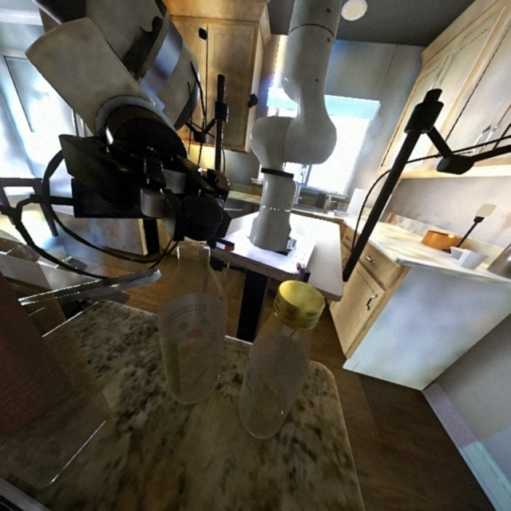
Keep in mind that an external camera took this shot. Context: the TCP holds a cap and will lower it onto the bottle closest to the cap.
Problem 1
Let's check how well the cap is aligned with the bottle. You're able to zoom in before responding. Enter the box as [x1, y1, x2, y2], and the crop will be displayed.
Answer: [160, 170, 260, 270]
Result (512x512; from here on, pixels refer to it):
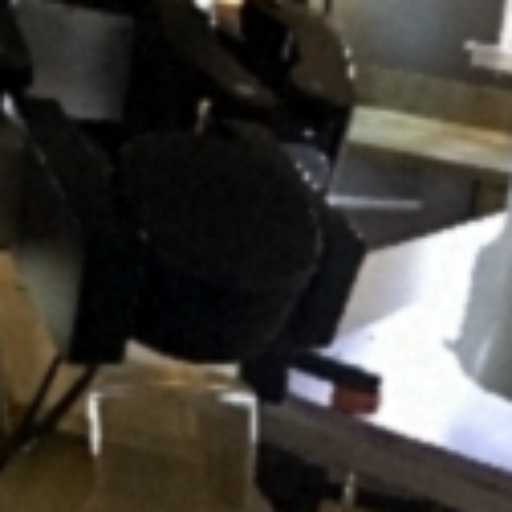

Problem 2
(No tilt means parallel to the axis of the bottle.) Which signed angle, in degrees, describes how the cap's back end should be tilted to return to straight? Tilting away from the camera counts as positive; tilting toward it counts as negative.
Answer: +29°

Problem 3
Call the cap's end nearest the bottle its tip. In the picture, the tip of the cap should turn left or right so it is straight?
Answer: right

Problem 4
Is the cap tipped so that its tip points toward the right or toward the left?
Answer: Its tip points toward the left.

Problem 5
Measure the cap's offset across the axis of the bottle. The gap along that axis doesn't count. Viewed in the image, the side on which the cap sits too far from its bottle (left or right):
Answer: Right

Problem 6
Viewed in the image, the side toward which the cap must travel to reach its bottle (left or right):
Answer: Left

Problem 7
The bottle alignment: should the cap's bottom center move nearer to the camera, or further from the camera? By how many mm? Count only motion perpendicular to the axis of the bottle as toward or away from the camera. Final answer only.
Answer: nearer, 0.9 mm

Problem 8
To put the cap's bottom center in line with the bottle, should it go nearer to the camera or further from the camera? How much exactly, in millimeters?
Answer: nearer, 0.9 mm
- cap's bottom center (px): [188, 288]
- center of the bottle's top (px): [176, 396]
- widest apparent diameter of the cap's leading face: 207 px
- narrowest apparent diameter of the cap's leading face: 136 px
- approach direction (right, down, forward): [-0.16, 0.89, 0.44]
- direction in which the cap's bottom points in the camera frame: [-0.53, 0.53, 0.67]
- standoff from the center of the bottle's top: 17.9 mm
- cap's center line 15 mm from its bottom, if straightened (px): [187, 188]
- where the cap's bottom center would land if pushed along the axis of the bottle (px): [188, 394]
